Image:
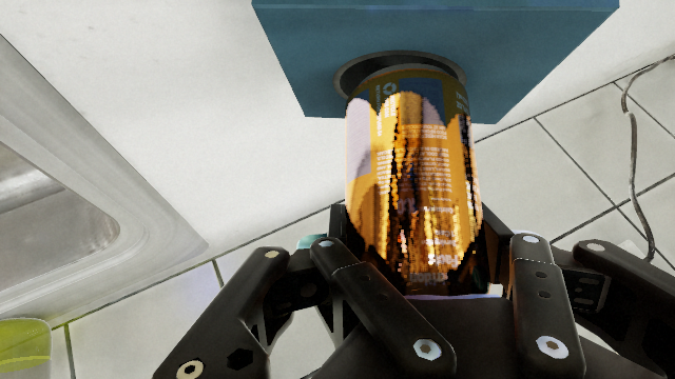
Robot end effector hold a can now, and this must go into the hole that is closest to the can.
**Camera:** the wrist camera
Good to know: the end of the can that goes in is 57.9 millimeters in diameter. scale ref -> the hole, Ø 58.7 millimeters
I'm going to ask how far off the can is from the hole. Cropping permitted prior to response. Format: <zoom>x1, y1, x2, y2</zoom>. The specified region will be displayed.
<zoom>290, 0, 650, 360</zoom>
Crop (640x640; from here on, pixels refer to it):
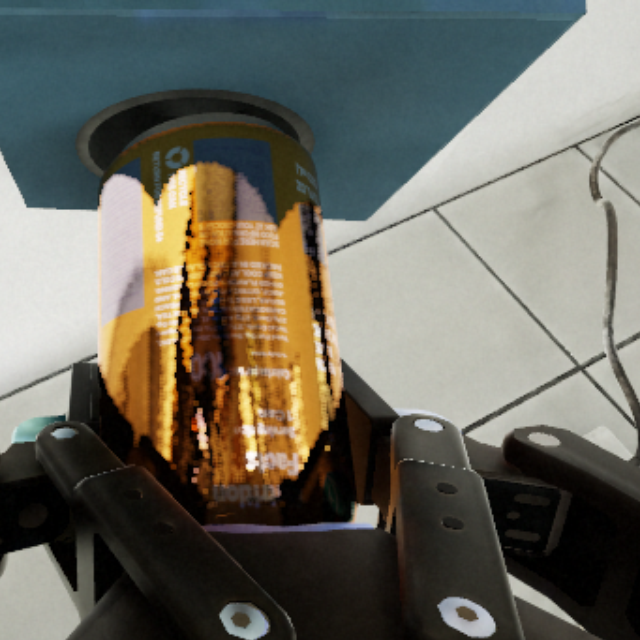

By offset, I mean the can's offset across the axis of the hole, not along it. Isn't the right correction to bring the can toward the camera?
No

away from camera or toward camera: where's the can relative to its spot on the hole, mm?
toward camera, 4.0 mm

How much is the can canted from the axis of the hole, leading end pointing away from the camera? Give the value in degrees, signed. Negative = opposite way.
7.6

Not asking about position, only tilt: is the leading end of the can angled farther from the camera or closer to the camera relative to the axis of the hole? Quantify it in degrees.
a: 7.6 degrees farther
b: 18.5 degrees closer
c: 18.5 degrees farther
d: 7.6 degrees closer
a

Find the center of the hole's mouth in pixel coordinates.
(190, 153)

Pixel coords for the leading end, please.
(202, 167)

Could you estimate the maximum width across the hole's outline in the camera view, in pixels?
212 px

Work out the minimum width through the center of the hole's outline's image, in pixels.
96 px

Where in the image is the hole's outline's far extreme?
(189, 193)

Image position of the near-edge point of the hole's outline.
(192, 97)

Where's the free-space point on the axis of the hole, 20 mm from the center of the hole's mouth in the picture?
(187, 220)

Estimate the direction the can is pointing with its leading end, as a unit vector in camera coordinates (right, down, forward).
[0.00, -0.96, 0.30]

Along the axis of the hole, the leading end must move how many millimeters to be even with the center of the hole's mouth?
6.0 mm

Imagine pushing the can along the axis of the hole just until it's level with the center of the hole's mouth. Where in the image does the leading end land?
(202, 146)

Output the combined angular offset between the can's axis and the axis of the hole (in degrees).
9.3 degrees
